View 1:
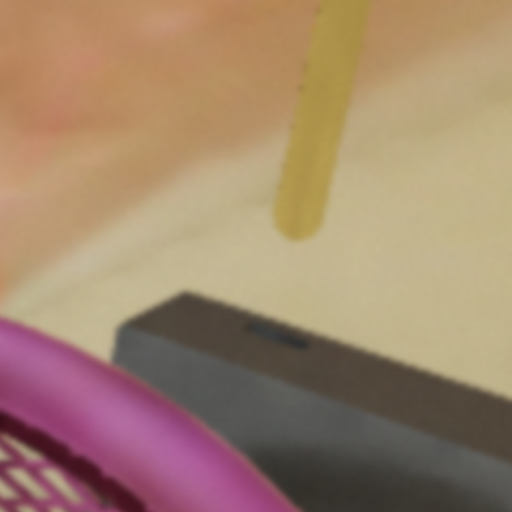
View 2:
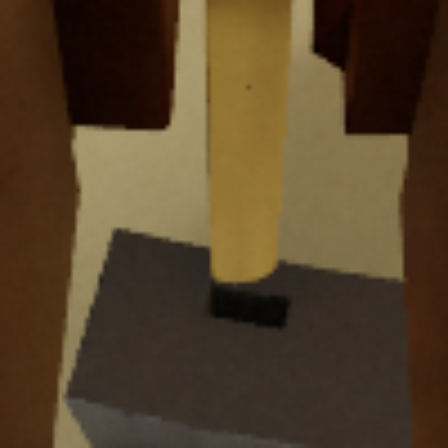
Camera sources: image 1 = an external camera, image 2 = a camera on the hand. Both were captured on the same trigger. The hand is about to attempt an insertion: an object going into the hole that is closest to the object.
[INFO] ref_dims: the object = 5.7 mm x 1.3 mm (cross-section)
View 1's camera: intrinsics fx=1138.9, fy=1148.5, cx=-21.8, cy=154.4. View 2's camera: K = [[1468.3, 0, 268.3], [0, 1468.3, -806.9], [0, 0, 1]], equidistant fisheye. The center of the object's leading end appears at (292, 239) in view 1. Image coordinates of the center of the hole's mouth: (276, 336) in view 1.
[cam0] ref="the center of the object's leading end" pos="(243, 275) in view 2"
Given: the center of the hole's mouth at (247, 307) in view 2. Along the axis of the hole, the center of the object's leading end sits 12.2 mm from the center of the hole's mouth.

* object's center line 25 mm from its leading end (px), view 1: (338, 32)
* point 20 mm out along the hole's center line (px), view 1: (310, 177)
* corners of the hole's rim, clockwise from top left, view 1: (240, 328), (251, 322), (312, 343), (303, 350)
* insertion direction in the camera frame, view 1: [-0.15, 0.97, 0.22]
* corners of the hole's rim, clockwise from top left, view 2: (211, 283), (290, 298), (284, 330), (203, 314)
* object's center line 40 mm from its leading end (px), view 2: (247, 68)
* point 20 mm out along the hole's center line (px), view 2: (250, 256)
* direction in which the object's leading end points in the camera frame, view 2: [-0.02, 0.91, 0.42]
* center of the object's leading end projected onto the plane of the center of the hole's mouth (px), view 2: (241, 305)
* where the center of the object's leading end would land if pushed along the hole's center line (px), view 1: (272, 334)

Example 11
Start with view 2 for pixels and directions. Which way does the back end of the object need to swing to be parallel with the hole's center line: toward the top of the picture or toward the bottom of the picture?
down

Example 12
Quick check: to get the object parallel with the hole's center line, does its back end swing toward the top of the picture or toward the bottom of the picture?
down

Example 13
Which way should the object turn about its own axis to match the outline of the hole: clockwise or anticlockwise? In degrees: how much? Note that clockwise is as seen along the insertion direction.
clockwise, 21°

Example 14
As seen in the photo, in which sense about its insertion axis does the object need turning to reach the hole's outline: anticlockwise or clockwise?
clockwise

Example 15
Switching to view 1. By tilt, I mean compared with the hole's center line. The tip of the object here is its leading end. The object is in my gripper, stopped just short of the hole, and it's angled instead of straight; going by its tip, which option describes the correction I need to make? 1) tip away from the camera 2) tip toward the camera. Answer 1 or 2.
1

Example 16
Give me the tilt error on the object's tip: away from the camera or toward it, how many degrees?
Toward the camera, 8°
